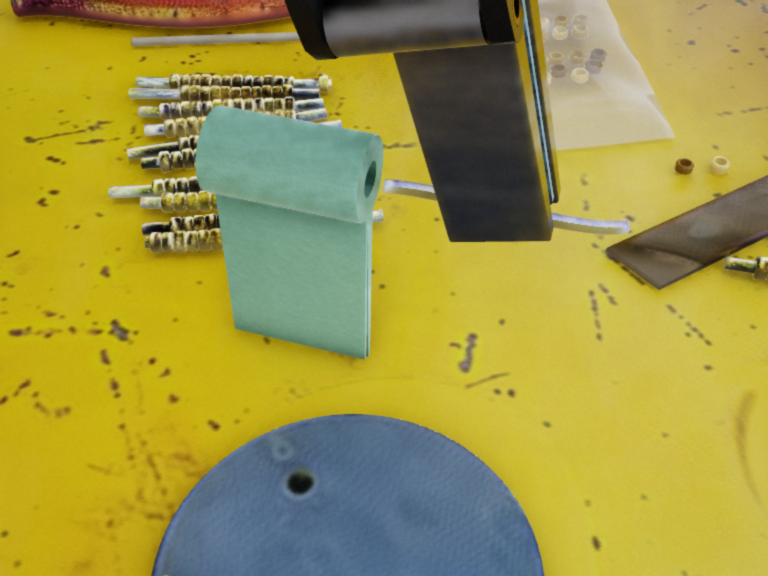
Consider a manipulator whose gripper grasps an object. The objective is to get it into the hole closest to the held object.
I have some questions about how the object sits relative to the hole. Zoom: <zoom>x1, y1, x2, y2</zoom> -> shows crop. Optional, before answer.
<zoom>350, 120, 460, 230</zoom>
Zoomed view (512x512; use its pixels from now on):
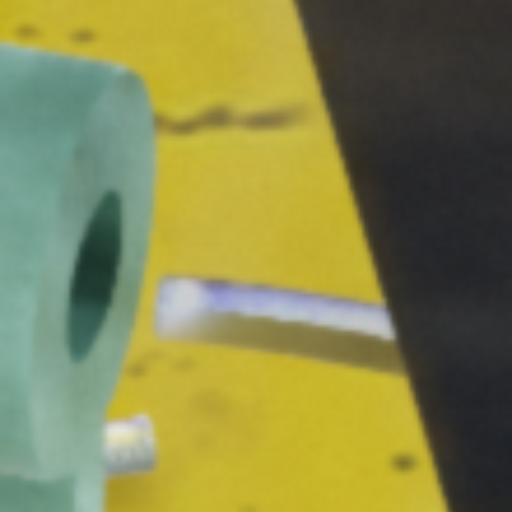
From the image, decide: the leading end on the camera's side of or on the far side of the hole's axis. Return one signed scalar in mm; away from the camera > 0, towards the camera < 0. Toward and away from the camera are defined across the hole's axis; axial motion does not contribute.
1.3
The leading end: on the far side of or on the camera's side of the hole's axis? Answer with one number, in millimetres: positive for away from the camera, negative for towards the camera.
1.3
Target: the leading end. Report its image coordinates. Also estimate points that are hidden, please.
[152, 303]
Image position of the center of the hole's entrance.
[95, 276]
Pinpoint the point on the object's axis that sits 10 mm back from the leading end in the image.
[346, 341]
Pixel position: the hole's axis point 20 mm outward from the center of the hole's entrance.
[481, 352]
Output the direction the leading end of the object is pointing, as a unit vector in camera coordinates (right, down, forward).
[-0.98, -0.20, 0.09]
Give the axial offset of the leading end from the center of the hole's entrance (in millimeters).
2.8 mm
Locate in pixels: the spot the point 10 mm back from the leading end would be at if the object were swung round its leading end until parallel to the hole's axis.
[343, 341]
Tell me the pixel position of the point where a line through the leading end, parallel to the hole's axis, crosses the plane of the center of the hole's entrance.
[98, 293]
